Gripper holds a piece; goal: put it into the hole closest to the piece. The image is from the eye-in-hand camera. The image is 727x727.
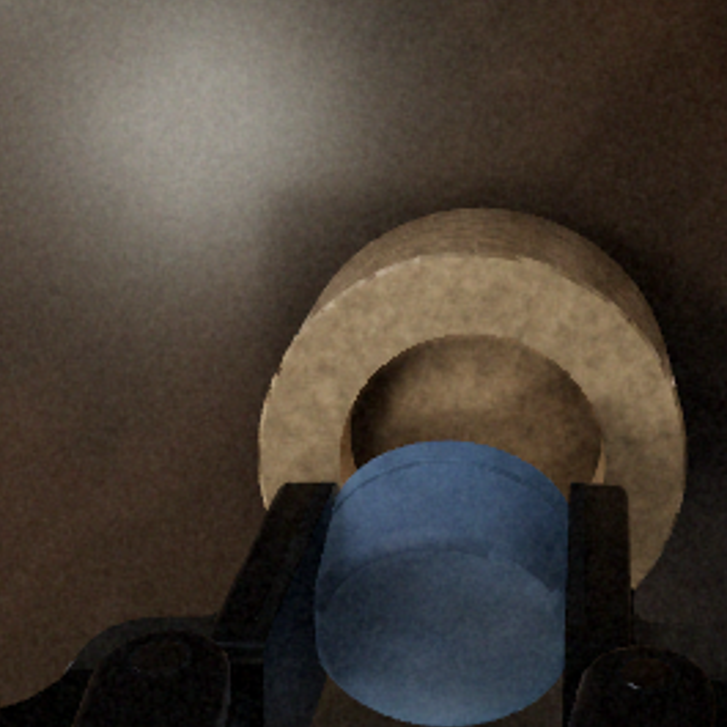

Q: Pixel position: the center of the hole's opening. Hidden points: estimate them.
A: (472,461)
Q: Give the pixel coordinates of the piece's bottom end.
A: (452,536)
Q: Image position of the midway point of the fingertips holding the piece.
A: (453,557)
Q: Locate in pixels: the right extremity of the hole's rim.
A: (603,481)
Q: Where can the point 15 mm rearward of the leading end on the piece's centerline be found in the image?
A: (441,634)
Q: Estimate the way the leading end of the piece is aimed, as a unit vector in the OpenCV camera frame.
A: [0.02, -0.42, 0.91]
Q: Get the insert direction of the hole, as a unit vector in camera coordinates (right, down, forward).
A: [0.00, -0.14, 0.99]
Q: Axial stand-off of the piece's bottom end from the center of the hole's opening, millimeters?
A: 18.0 mm
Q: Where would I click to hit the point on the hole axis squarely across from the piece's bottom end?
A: (463,523)
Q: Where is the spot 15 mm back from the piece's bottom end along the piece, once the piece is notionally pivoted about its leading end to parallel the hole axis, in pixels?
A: (442,601)
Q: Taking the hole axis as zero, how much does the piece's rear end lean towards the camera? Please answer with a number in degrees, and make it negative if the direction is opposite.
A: -17
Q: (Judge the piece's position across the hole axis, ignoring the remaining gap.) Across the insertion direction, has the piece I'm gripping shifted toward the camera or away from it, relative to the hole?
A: It has shifted away from the camera.
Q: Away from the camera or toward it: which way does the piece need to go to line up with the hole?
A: toward
